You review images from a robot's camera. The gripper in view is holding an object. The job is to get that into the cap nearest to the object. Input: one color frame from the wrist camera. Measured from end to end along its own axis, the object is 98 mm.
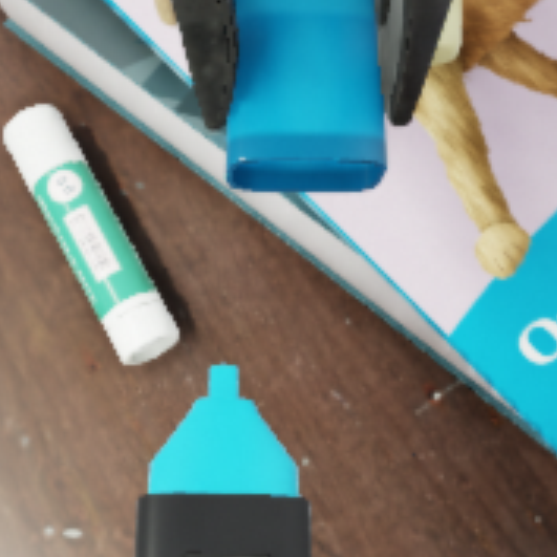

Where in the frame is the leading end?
(223, 364)
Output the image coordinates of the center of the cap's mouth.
(305, 176)
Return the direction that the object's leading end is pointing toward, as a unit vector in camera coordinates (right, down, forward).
[0.01, -0.92, 0.40]
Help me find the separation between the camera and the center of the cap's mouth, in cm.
16.1 cm
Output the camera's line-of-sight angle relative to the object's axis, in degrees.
61.9 degrees
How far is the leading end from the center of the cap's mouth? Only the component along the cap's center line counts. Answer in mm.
31.4 mm
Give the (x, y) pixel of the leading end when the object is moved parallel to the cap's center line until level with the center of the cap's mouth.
(222, 185)
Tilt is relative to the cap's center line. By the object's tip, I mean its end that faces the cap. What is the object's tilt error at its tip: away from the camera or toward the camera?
The tip is off by 15.6° away from the camera.
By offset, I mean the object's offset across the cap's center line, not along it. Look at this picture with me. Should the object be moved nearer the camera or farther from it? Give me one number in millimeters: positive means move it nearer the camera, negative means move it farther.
+2.8 mm
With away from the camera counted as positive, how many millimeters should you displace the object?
-2.8 mm
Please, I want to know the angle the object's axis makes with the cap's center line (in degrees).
15.6 degrees
